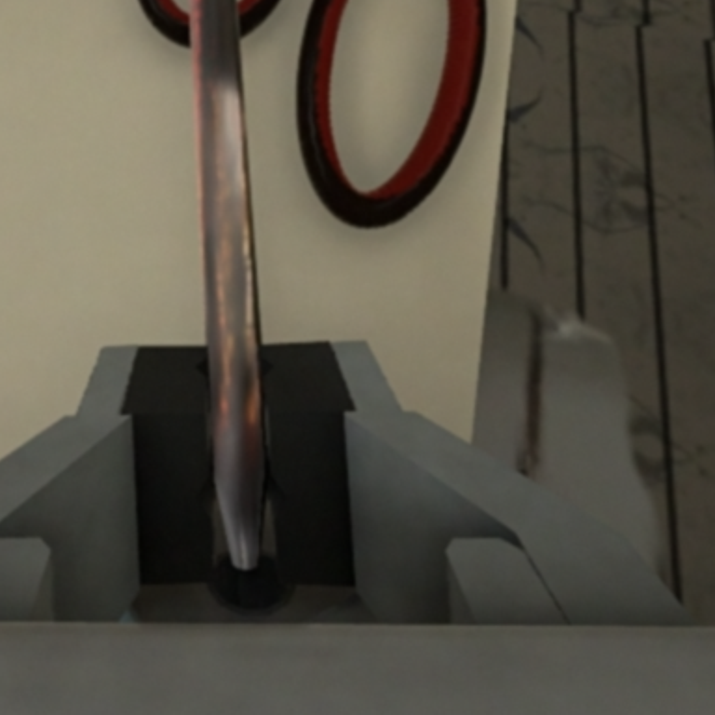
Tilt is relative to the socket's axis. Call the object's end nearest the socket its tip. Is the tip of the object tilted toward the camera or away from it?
toward
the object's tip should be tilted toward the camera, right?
no
